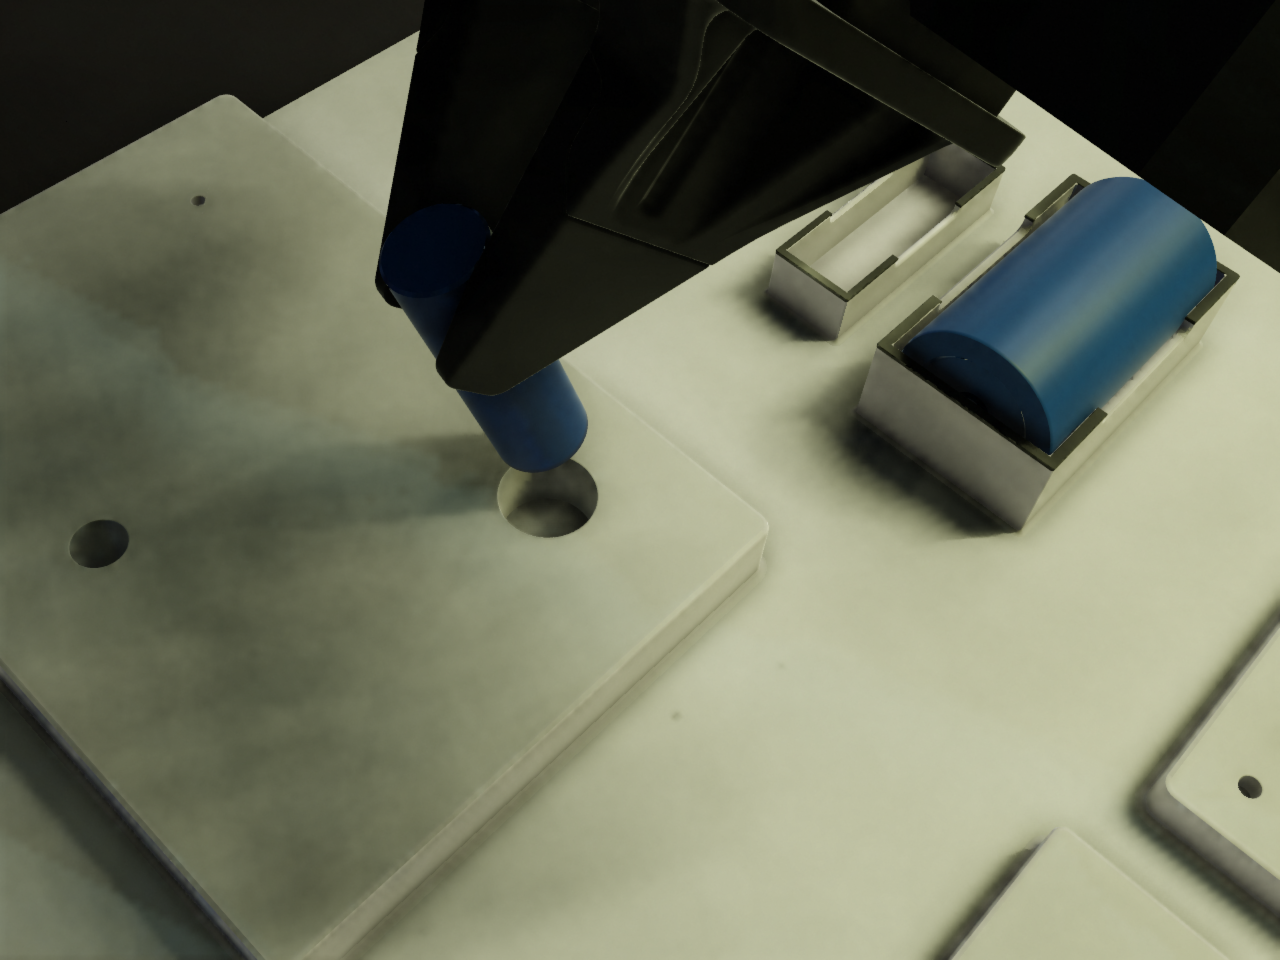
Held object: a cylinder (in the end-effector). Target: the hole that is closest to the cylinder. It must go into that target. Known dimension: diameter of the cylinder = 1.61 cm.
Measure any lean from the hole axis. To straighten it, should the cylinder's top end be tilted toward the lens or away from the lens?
Away from the lens, 5 degrees.
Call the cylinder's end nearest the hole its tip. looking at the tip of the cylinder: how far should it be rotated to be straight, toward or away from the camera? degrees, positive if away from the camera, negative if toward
-5°
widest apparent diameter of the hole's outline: 99 px
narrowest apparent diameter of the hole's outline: 82 px
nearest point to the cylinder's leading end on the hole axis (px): (548, 462)
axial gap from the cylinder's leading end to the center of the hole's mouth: 10 mm
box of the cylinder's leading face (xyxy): [496, 390, 588, 473]
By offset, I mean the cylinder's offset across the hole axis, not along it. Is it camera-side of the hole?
No.
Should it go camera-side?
Yes.
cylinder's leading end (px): (542, 431)
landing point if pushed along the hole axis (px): (541, 465)
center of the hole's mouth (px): (547, 494)
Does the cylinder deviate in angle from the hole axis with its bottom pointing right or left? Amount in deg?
right, 18 degrees
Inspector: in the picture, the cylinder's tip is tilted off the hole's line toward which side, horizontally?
Right
